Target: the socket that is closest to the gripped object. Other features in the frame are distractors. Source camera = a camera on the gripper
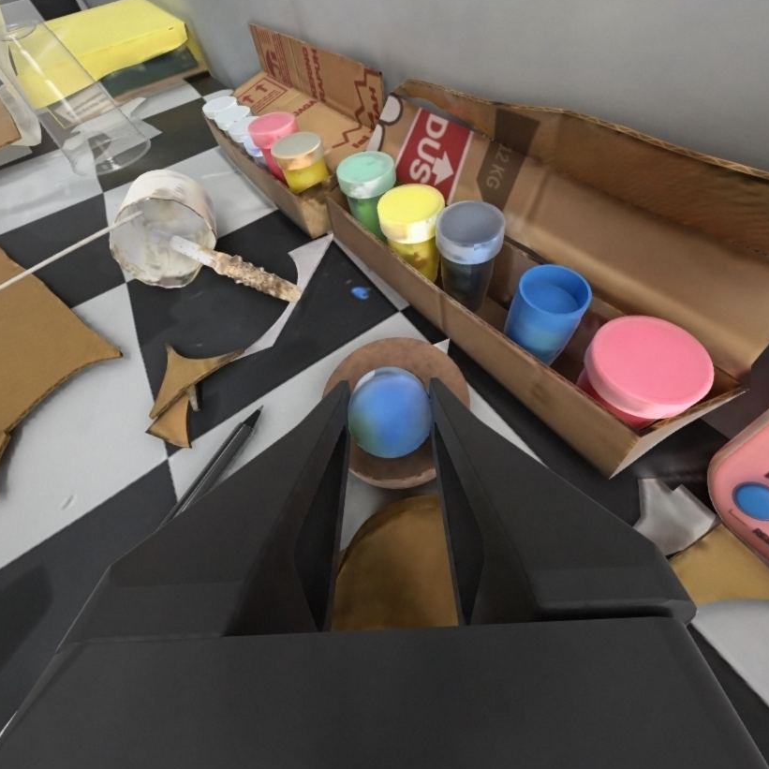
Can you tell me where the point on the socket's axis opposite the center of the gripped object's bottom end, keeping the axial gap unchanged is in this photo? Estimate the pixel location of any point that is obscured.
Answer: (389, 385)

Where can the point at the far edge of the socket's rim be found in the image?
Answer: (383, 369)

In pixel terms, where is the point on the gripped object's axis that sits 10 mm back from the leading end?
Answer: (390, 414)

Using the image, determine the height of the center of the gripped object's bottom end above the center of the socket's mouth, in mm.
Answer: 14.0

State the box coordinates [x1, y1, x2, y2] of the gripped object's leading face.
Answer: [349, 366, 428, 444]

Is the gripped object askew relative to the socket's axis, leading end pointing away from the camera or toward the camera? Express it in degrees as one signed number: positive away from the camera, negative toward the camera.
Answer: 40

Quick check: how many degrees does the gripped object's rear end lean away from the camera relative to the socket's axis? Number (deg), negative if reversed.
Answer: -40

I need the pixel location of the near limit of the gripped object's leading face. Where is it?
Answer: (402, 441)

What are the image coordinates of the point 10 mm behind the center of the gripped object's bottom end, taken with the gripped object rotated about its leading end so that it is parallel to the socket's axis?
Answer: (385, 394)

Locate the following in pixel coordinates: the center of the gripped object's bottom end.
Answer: (389, 405)

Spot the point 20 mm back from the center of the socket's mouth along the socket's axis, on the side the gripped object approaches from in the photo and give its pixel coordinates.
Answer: (386, 378)

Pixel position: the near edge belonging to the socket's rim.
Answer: (404, 433)

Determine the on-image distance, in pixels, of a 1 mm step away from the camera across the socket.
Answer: 2.3

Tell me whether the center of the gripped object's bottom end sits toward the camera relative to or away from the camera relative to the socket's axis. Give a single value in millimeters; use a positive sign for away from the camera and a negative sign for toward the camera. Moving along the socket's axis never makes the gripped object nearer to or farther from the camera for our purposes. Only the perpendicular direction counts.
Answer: -7.8

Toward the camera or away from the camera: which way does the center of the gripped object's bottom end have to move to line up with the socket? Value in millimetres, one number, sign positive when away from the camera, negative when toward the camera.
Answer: 7.8

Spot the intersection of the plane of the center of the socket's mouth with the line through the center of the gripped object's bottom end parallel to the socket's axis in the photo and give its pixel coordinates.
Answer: (394, 419)
